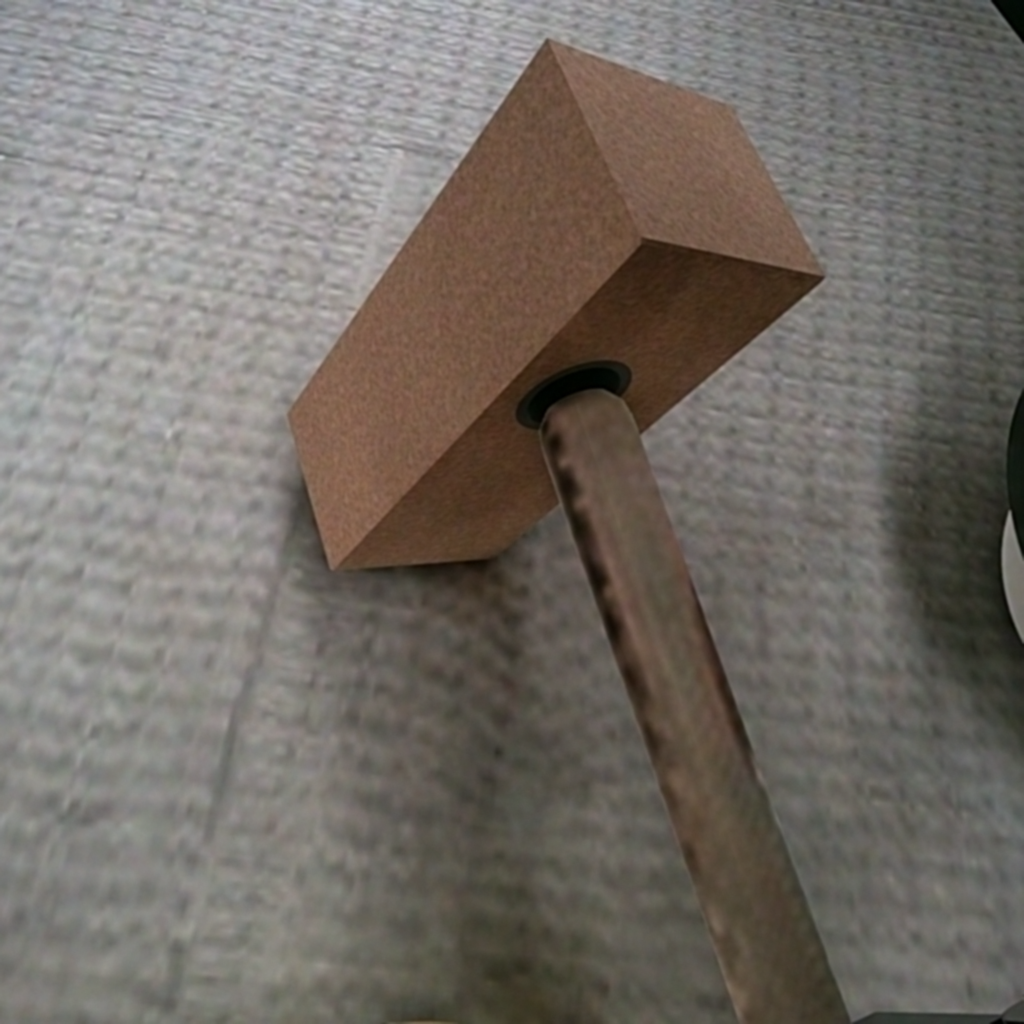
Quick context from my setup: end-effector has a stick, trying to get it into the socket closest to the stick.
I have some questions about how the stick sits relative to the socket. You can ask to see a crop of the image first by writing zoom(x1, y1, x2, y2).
zoom(350, 200, 840, 690)
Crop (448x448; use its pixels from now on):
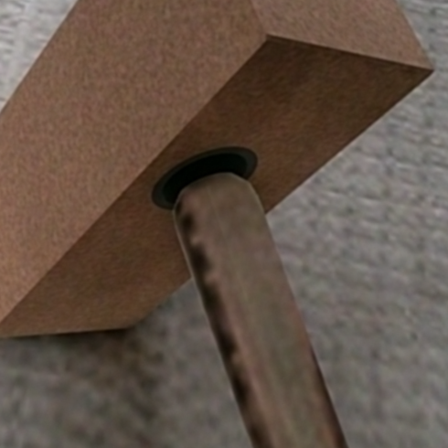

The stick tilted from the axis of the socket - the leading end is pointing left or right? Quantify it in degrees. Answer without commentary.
3 degrees right

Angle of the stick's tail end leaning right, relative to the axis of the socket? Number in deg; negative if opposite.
-3

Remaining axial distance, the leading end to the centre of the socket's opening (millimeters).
1 mm

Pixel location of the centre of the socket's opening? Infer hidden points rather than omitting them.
(204, 179)

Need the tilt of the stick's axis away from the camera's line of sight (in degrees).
72

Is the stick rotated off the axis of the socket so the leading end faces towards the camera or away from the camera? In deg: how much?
8 degrees towards

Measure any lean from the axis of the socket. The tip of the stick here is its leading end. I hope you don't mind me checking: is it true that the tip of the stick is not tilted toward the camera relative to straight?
No

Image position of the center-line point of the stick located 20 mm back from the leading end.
(241, 281)

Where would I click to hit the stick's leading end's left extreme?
(174, 198)

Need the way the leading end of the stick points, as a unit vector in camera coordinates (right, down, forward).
[-0.30, -0.93, 0.23]

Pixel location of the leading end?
(207, 185)

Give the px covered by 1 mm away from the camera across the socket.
2.3

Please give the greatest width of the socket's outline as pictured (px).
91

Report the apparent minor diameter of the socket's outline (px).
40

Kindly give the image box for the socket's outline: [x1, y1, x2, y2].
[161, 153, 247, 204]

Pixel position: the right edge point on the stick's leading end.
(241, 173)

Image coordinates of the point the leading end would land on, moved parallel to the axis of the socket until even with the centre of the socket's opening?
(205, 180)
